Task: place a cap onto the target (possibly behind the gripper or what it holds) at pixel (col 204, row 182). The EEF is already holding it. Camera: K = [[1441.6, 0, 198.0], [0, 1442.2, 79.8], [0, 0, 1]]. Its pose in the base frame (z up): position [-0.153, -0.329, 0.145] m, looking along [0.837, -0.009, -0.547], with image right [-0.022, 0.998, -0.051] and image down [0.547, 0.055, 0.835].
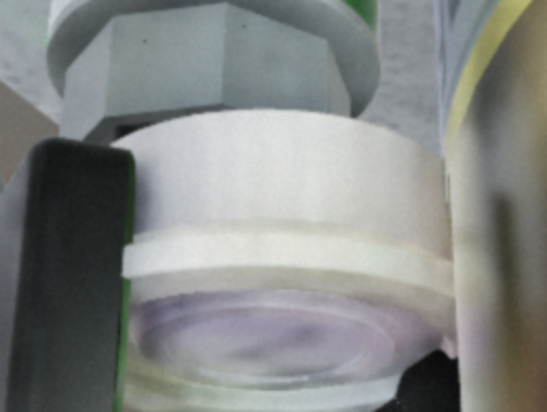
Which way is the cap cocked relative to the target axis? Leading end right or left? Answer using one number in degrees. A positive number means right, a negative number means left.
-2
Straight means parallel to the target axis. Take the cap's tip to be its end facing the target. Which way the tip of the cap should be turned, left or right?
It should be turned to the right.
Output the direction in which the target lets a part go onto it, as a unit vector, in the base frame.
[0.00, 0.00, -1.00]
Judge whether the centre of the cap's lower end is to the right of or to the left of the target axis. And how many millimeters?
Right, 5 mm
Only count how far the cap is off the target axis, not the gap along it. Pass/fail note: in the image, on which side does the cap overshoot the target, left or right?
Right
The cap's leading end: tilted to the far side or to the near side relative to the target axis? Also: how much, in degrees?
Near side, 3 degrees
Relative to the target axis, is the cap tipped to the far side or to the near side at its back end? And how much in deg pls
Far side, 3 degrees
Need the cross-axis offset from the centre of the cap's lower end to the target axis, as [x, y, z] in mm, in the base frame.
[3.9, -4.8, 0.0]
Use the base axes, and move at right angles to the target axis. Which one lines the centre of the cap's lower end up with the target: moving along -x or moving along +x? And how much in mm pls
+x, 4 mm
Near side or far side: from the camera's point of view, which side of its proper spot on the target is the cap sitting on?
Near side
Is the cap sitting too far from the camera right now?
No
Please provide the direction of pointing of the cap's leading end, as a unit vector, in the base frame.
[-0.06, -0.03, -1.00]
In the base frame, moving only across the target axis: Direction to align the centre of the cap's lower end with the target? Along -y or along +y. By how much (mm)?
-y, 5 mm
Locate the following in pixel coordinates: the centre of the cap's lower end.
(266, 194)
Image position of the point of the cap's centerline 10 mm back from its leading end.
(266, 318)
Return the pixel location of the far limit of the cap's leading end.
(260, 266)
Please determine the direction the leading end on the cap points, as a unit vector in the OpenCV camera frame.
[0.02, -0.87, 0.50]
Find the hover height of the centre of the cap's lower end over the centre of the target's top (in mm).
3 mm
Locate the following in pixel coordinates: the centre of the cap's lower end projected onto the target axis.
(202, 214)
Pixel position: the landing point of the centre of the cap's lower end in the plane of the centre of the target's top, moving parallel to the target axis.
(267, 161)
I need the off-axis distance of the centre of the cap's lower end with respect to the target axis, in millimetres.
6 mm
